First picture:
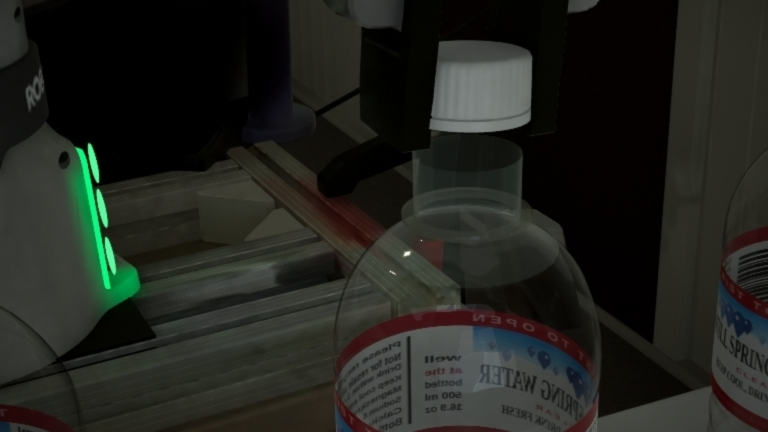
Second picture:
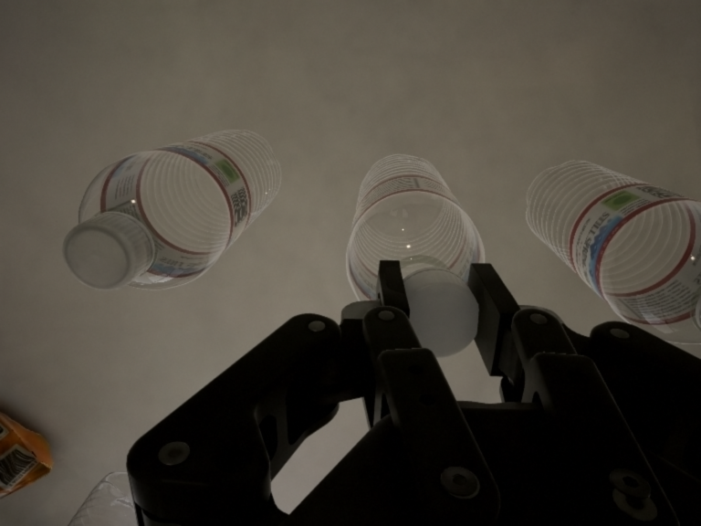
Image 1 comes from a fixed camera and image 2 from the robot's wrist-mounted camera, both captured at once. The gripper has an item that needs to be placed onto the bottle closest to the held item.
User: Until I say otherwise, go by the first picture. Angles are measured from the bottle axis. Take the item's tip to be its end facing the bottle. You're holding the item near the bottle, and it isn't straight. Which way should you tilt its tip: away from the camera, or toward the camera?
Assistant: away
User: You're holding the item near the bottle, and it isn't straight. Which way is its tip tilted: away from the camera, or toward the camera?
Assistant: toward
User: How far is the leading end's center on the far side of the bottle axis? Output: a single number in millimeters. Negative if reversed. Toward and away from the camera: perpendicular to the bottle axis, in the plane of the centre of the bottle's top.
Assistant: 4.6
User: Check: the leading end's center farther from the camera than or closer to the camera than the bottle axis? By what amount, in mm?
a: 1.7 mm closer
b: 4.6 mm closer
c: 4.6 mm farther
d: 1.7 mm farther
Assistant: c
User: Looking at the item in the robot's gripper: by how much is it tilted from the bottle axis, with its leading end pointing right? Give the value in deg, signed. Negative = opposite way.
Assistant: -1
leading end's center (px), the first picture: (466, 116)
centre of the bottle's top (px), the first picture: (466, 210)
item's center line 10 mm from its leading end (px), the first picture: (467, 72)
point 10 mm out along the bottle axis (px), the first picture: (466, 168)
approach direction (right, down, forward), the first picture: [0.02, 0.92, 0.39]
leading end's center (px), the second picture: (431, 304)
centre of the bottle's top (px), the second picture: (419, 291)
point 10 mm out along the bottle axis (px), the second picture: (421, 302)
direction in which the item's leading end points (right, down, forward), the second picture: [0.00, -0.29, 0.96]
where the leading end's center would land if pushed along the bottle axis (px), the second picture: (426, 282)
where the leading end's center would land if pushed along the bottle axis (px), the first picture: (466, 202)
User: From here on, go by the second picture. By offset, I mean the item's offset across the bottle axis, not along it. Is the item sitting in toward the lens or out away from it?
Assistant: in
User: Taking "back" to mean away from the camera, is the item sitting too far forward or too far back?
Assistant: too far forward
